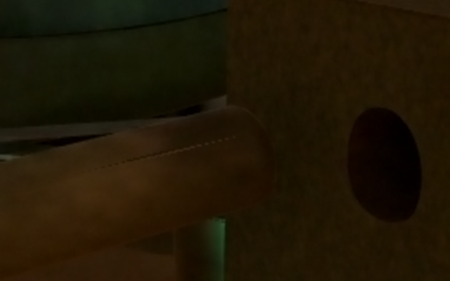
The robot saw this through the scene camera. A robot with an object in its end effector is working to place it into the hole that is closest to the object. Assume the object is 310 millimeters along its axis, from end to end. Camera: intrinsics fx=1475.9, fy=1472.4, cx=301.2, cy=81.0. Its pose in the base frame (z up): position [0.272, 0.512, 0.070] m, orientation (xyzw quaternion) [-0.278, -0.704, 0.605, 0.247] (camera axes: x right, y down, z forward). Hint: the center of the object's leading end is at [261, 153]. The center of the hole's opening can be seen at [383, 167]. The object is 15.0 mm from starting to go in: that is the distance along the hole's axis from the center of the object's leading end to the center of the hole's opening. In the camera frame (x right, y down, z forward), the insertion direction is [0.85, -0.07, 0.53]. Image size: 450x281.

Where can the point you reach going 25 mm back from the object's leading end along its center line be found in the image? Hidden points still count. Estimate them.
[31, 212]

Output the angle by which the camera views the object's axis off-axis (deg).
62 degrees

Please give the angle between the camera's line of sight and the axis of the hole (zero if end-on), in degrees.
55 degrees

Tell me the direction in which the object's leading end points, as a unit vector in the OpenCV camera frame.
[0.84, -0.20, 0.50]

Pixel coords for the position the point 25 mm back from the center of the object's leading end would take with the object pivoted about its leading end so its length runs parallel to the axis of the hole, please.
[28, 178]

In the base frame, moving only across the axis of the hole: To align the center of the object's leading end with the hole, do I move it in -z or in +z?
-z

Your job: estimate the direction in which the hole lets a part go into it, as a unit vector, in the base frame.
[-0.98, 0.20, 0.00]

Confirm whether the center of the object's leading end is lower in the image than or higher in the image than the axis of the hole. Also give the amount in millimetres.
higher, 3 mm

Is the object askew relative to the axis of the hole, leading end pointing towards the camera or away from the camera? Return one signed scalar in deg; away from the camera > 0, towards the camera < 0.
-2

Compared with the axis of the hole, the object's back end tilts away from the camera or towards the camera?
away

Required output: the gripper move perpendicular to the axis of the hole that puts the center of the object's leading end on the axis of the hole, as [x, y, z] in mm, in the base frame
[0.1, 0.4, -3.0]

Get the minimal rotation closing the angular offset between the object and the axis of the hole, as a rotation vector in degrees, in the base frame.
[-2, -8, 0]

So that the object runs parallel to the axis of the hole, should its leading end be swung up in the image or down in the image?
down
